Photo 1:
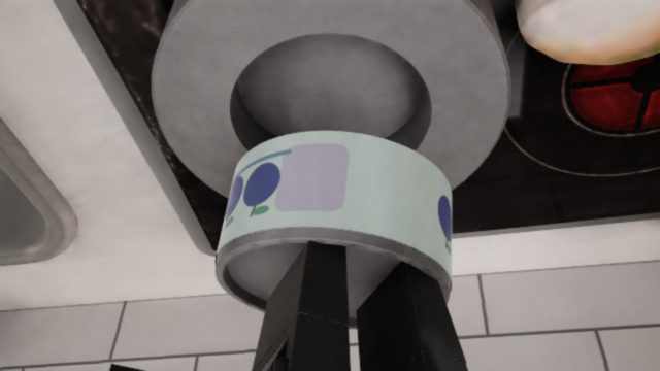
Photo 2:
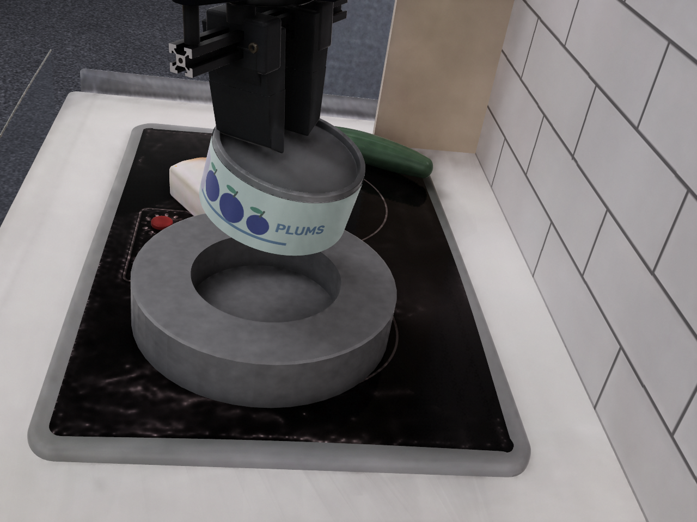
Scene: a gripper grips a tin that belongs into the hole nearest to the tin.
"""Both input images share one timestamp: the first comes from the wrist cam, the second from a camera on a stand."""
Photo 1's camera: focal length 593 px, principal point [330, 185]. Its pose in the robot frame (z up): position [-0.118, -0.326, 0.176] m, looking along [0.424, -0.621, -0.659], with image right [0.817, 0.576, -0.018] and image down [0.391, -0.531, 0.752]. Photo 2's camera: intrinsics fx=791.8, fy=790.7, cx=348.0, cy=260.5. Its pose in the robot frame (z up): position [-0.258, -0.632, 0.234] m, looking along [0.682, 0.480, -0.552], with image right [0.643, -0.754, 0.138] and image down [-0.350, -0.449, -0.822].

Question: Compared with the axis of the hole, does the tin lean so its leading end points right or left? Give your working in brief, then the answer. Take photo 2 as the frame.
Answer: Leading end at [273, 204]
30 mm back along its center line: [291, 147]
If it were straight, that would be at [280, 141]
The difference has a component of 12.1 px right
At about 2.48 px/mm, that's 12.1 / 2.48 = 4.9 mm
Its back end leans asin(4.9 / 30) = 9° that way, so its leading end points left
Answer: Left

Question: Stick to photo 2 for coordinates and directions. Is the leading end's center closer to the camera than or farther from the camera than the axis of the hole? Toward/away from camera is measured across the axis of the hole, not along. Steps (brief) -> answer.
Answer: Photo 2: leading end at [273, 204], hole at [267, 275]
Photo 1: leading end at [341, 195], hole at [330, 118]
Let g be the gap along the axis, d the offset away from photo 2's camera, and s the offset to the right in photo 2
s ≈ -0.1 mm
In photo 2 it looks 30.2 mm out along the axis: 0.82 g + 0.58 d = 30.2
In photo 1 it looks 3.9 mm across the axis (right is positive): 0.99 d + 0.14 s = 3.9
Solving: g = 34.0 mm, d = 4.0 mm
Answer: Farther

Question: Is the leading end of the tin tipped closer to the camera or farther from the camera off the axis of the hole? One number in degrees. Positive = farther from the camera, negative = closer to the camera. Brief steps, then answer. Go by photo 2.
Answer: If it were straight, the tin would be seen about 60° from end-on
It's seen about 54° from end-on
Its back end leans 60 - 54 = 6° closer to the camera, so its leading end points farther from the camera
Answer: 6
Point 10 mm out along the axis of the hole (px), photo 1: [330, 139]
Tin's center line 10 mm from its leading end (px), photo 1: [338, 225]
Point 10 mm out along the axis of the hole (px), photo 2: [268, 256]
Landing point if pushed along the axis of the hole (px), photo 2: [267, 270]
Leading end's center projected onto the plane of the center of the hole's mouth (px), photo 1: [342, 117]
